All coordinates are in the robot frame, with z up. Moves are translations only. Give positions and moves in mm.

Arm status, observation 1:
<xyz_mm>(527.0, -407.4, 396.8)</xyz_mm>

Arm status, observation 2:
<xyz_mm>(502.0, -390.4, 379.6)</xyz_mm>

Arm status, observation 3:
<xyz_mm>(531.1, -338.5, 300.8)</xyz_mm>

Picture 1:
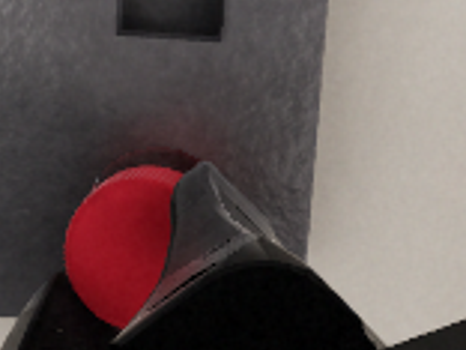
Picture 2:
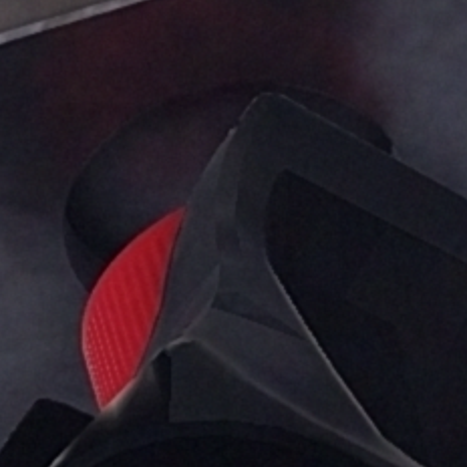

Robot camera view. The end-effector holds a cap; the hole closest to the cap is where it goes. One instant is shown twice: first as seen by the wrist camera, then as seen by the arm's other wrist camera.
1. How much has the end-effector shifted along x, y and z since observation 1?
(4.1, 68.9, -96.0)
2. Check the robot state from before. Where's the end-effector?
(531.1, -338.5, 300.8)
